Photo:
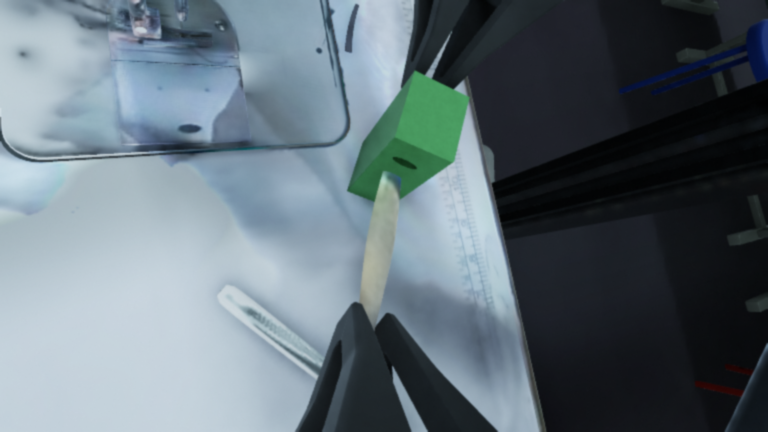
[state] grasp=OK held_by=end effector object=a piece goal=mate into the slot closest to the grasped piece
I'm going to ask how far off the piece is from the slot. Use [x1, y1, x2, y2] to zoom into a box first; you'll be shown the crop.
[320, 80, 480, 240]
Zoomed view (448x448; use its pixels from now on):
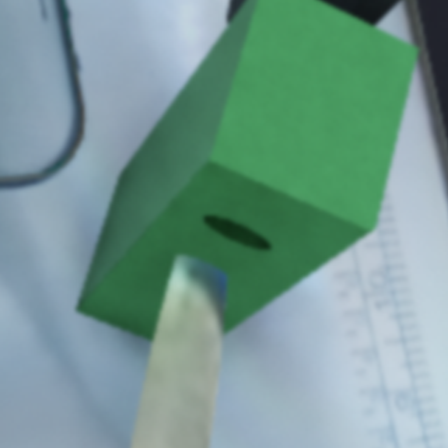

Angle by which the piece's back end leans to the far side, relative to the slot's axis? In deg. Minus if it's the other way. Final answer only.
-12

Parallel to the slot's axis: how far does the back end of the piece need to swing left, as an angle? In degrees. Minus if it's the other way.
5

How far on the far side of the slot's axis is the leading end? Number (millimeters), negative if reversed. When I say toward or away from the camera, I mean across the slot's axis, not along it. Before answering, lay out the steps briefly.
Leading end at [202, 268], slot at [237, 233]
Gap along the axis ≈ 10.1 mm
Pushed straight in, it lands at [217, 215]
Its miss has a component of 10.9 px to the near side
Scale that way ≈ 2.64 px/mm
Offset = 10.9 / 2.64 = 4.1 mm
Answer: -4.1
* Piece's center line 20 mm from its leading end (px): [184, 370]
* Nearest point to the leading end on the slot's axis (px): [222, 284]
